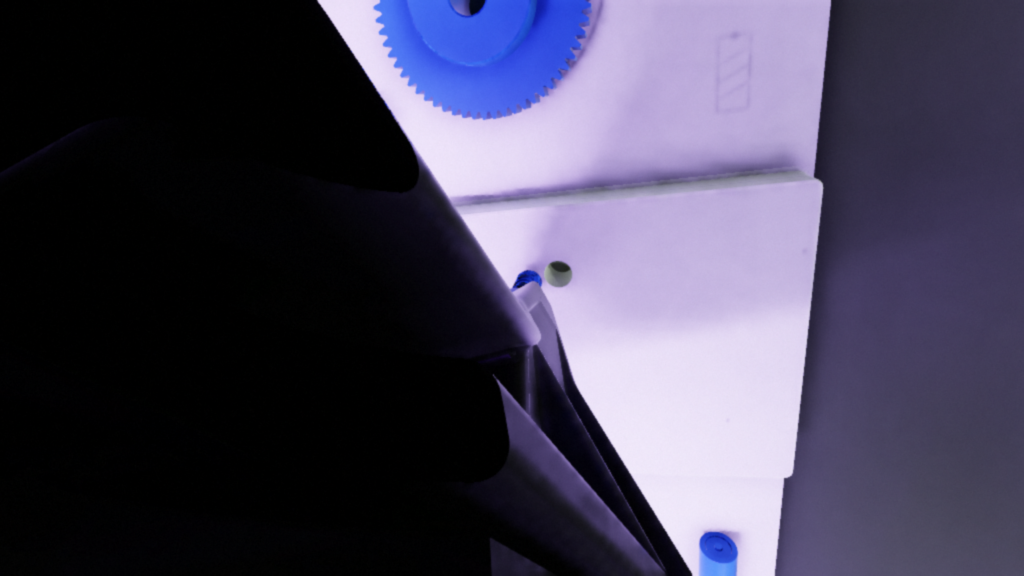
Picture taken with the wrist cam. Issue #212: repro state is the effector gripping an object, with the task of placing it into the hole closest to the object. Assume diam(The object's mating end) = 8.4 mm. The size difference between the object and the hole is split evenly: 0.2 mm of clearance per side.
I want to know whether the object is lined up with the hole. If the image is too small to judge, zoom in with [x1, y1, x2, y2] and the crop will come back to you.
[460, 190, 610, 340]
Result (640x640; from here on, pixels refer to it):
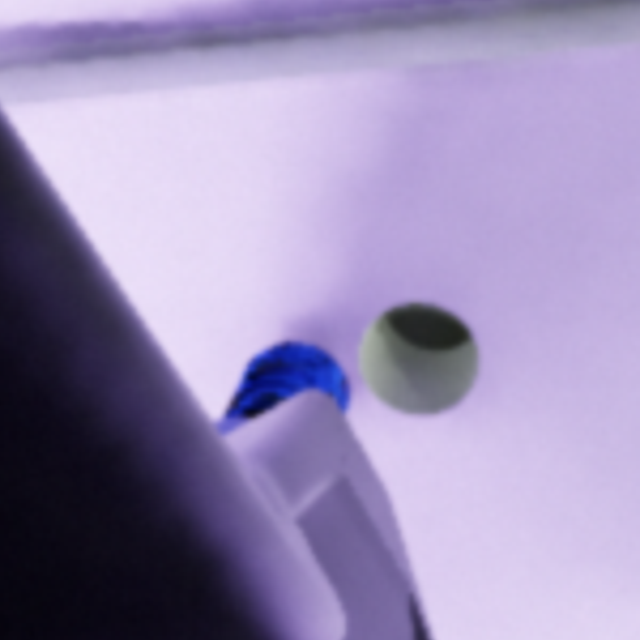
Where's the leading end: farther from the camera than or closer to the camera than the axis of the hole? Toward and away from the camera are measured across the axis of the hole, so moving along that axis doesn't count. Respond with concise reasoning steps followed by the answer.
Leading end at [296, 390], hole at [418, 360]
Gap along the axis ≈ 3.7 mm
Pushed straight in, it lands at [303, 372]
Its miss has a component of 49.8 px farther from the camera
Scale that way ≈ 12.04 px/mm
Offset = 49.8 / 12.04 = 4.1 mm
=> farther
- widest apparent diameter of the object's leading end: 110 px
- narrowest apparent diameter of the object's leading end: 99 px
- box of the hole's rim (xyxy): [360, 304, 478, 414]
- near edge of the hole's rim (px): [438, 307]
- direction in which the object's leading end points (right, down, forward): [0.19, -0.39, 0.90]
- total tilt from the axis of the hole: 0°
